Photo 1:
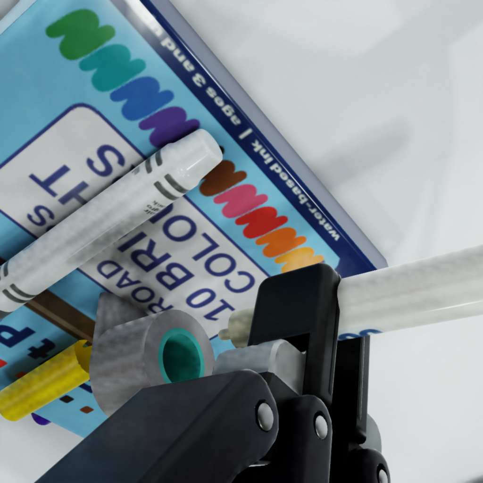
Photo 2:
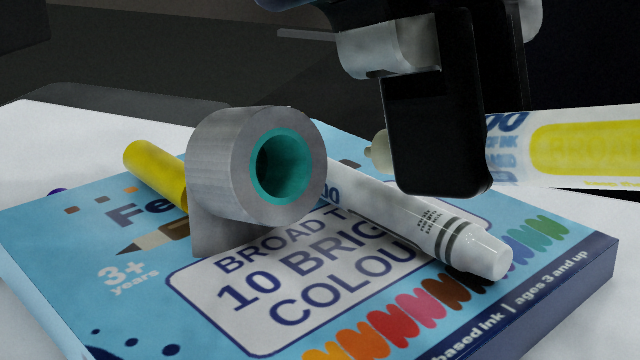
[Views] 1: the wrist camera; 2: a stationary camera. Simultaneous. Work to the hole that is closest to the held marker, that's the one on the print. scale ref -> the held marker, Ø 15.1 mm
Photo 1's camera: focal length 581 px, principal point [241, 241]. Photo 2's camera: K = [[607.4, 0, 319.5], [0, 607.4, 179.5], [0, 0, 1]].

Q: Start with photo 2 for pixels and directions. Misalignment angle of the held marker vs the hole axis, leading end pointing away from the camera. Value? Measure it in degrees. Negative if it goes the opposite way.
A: 1

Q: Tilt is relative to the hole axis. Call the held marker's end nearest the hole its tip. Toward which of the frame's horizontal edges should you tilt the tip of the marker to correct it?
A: Toward the top edge

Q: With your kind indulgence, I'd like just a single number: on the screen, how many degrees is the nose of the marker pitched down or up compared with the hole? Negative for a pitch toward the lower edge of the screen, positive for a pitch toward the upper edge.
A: -2°

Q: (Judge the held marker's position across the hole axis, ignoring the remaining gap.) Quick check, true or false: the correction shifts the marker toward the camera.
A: True

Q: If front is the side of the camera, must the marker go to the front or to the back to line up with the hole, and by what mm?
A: To the front, 9 mm.

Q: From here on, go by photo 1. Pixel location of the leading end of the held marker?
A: [219, 335]

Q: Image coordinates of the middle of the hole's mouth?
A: [182, 361]

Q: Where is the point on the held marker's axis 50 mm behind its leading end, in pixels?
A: [378, 301]

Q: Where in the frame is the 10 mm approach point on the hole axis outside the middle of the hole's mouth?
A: [205, 355]

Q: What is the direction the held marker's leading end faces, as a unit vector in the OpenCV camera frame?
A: [-0.79, 0.26, 0.55]

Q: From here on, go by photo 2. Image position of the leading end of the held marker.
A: [365, 152]

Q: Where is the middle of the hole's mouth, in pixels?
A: [282, 166]

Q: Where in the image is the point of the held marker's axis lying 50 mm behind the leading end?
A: [538, 149]

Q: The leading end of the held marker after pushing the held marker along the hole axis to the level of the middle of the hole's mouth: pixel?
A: [307, 150]

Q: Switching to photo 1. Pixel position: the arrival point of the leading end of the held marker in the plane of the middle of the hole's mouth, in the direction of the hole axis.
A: [159, 351]
